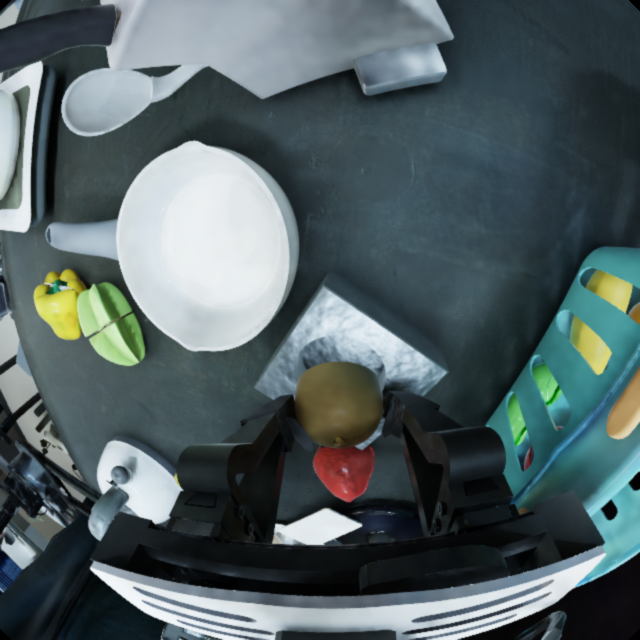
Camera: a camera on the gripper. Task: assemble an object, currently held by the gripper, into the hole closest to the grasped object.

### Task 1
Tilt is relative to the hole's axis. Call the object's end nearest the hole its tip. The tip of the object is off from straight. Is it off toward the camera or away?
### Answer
toward

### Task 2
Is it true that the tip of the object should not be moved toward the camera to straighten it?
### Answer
Yes

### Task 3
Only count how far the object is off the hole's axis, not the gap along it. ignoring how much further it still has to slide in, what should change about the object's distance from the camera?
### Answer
make it closer

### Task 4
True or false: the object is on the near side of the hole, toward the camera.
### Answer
False

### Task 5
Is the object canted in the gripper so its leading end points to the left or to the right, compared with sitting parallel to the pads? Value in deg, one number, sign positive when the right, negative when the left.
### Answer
0

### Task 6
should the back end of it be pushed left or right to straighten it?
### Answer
left

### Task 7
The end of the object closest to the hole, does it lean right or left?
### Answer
It leans left.
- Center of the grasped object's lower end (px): (337, 388)
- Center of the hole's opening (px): (338, 376)
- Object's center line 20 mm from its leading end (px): (339, 420)
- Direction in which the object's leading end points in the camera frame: [0.00, -0.64, 0.77]
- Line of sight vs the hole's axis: 35 degrees
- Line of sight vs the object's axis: 53 degrees
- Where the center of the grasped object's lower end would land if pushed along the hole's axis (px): (339, 381)
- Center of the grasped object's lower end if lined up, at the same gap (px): (337, 384)
